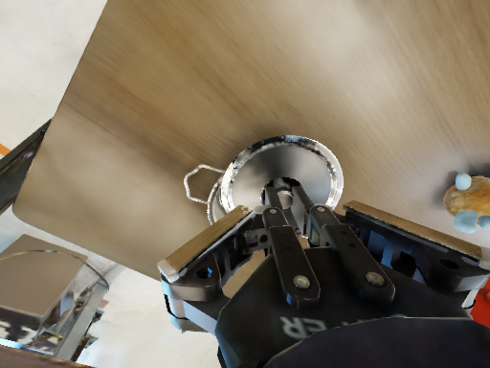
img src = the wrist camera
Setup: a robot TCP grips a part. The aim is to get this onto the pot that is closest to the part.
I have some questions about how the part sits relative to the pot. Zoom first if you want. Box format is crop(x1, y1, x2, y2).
crop(110, 50, 390, 330)
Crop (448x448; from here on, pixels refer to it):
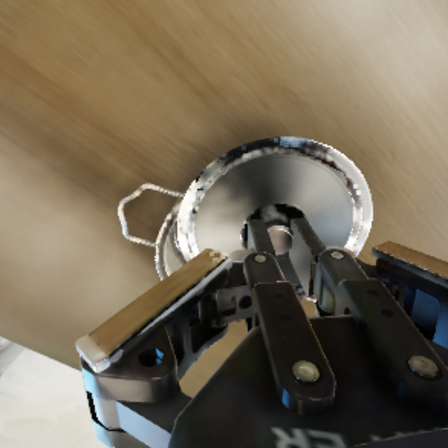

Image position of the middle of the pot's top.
(245,258)

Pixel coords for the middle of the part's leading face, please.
(273,228)

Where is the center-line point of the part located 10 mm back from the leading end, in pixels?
(277,240)

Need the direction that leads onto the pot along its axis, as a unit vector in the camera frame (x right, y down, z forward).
[-0.05, -0.51, 0.86]

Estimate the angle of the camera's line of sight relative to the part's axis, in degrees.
35°

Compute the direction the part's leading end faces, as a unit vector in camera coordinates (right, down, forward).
[-0.03, -0.52, 0.85]

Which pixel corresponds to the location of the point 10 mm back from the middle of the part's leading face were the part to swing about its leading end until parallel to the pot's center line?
(277,239)

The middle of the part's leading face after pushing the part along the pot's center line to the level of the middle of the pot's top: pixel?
(272,224)

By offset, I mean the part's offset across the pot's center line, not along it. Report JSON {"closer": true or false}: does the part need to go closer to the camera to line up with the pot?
{"closer": false}

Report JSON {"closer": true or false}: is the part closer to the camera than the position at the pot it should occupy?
{"closer": true}

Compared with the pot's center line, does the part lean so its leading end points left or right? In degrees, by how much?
right, 1°
